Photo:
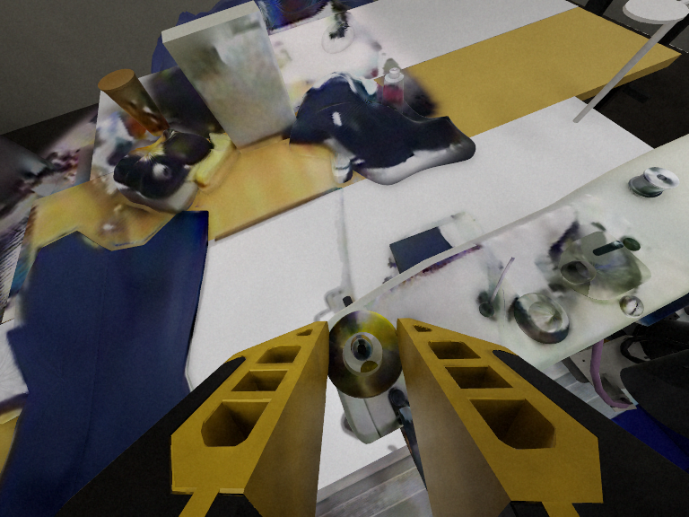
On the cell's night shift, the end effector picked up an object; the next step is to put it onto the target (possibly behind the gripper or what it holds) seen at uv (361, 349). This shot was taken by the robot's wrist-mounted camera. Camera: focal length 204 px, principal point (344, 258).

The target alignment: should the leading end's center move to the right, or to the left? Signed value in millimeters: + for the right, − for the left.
0
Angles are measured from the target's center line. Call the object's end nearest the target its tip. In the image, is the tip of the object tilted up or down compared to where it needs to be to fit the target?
up
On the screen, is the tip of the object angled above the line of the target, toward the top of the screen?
Yes
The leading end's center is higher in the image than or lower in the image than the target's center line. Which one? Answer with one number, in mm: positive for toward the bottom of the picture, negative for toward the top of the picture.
0
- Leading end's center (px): (362, 350)
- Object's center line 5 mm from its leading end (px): (362, 353)
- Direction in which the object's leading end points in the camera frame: [0.09, 0.19, 0.98]
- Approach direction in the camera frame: [0.08, 0.38, 0.92]
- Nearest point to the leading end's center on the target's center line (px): (361, 351)
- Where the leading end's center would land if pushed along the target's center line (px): (362, 349)
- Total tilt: 11°
